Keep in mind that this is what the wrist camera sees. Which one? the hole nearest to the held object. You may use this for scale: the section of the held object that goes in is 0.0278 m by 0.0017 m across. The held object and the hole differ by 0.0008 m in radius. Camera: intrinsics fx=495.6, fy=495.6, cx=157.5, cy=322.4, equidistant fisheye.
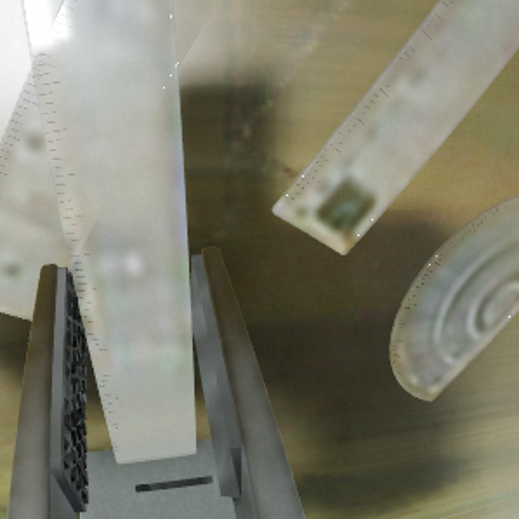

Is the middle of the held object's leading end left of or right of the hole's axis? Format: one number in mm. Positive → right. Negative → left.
-5

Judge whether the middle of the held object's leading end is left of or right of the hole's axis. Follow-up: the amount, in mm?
left, 5 mm

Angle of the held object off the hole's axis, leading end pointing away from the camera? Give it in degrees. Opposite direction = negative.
0

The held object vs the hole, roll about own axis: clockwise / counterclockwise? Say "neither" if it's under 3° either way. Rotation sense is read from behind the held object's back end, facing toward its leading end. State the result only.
neither
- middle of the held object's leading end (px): (156, 458)
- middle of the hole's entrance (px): (174, 484)
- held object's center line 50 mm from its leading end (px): (142, 356)
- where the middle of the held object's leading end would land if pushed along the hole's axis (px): (160, 486)
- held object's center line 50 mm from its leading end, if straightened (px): (140, 356)
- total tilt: 1°
